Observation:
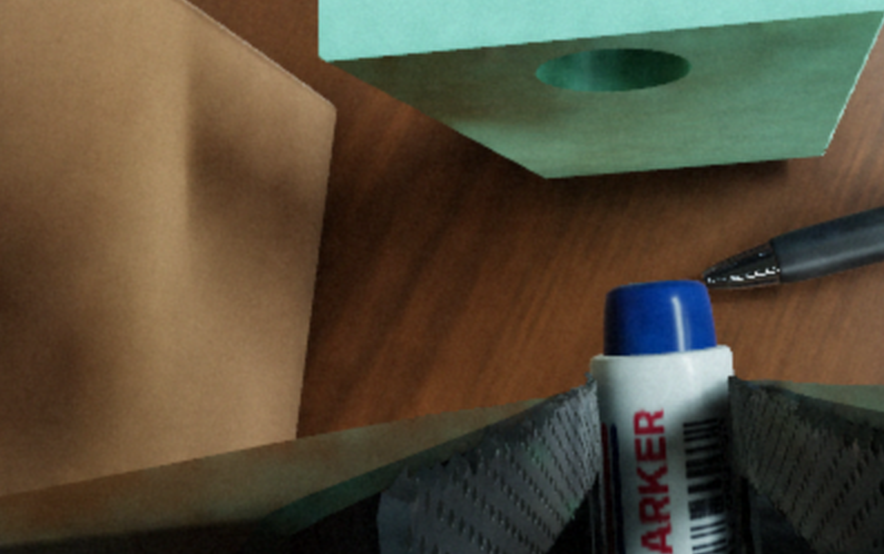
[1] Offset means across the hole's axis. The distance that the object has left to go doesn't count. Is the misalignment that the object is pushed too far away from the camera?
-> No
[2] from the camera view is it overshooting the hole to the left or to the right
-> to the right
